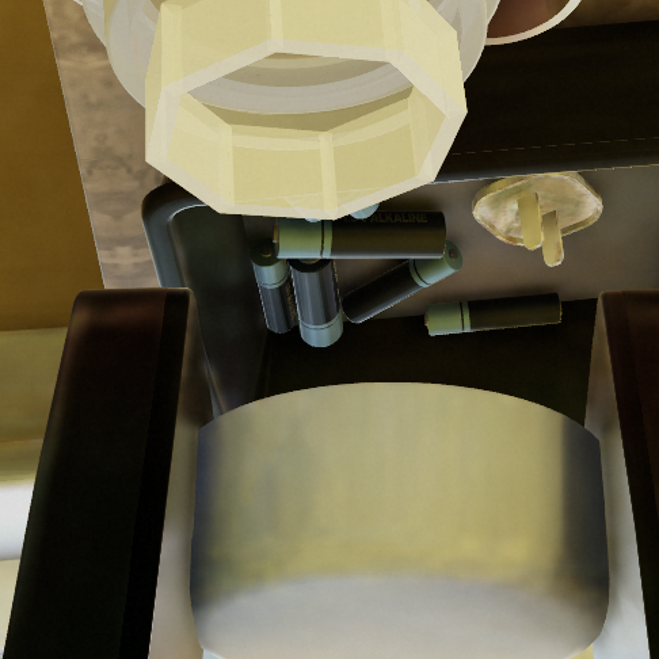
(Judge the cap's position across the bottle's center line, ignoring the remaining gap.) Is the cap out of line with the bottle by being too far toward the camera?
No
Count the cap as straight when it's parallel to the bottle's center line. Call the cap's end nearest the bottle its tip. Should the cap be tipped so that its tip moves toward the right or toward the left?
Its tip should move toward the left.
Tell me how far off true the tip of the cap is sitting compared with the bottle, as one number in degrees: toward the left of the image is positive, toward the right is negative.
-5°
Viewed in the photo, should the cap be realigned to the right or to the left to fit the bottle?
Left
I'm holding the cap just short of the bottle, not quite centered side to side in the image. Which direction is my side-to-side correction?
Leftward.
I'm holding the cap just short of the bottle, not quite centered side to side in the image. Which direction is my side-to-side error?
Rightward.
